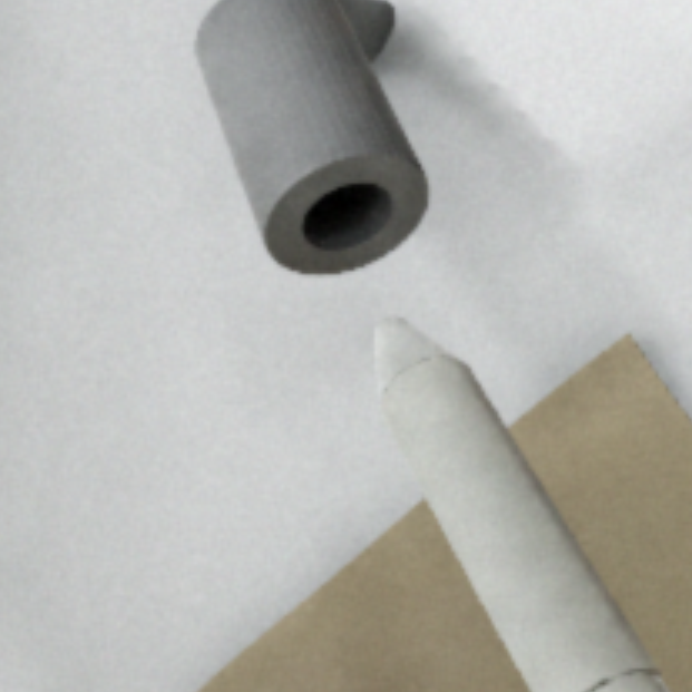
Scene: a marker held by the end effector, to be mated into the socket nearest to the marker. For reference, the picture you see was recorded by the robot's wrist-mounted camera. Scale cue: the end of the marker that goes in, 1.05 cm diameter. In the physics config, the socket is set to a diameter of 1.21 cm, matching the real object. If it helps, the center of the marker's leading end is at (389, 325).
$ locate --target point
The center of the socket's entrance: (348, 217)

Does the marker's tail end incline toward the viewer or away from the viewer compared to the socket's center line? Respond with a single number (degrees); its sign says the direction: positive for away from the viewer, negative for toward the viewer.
-9

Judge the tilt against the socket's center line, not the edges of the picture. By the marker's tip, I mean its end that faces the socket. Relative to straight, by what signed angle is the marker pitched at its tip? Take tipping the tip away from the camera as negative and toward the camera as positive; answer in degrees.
-9°

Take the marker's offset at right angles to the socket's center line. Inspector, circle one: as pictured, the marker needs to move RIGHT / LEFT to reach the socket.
Right

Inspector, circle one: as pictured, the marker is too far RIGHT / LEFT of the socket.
Left

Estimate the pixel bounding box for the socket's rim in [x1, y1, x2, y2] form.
[302, 183, 393, 249]

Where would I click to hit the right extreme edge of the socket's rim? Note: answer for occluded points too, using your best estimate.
(392, 198)

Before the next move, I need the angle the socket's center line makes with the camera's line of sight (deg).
51

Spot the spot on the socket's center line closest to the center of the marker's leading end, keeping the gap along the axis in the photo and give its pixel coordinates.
(412, 360)

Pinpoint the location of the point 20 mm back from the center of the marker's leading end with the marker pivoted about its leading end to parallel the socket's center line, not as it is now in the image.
(456, 473)

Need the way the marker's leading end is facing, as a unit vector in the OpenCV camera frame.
[-0.42, -0.54, 0.73]

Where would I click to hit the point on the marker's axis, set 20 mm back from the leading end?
(461, 452)

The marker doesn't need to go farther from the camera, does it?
Yes, it does.

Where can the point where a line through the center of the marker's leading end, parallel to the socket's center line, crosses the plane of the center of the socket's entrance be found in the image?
(324, 178)

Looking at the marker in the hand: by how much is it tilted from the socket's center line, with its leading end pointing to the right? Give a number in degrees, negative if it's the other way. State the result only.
-4
